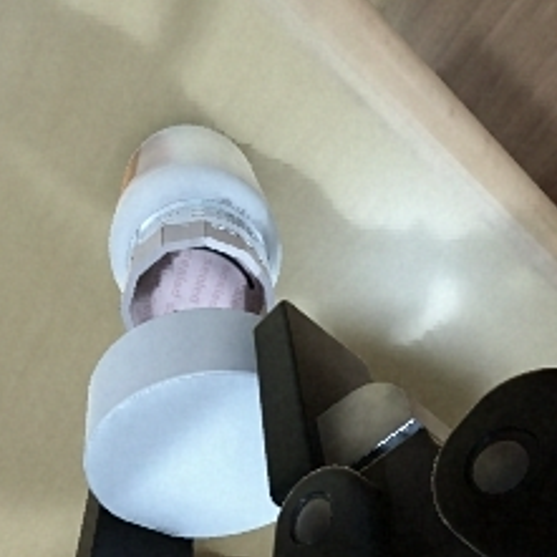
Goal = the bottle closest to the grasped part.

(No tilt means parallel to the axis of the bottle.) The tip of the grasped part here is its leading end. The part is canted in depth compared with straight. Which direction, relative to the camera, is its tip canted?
Toward the camera
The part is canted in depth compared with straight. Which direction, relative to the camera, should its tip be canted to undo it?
Away from the camera
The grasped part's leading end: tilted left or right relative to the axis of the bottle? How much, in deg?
left, 1.5°
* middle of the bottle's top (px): (200, 315)
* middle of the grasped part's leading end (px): (207, 403)
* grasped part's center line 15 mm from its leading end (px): (215, 462)
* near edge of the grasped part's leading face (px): (199, 306)
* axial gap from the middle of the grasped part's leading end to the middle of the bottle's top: 37 mm
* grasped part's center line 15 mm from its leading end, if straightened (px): (212, 454)
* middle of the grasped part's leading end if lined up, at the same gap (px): (208, 403)
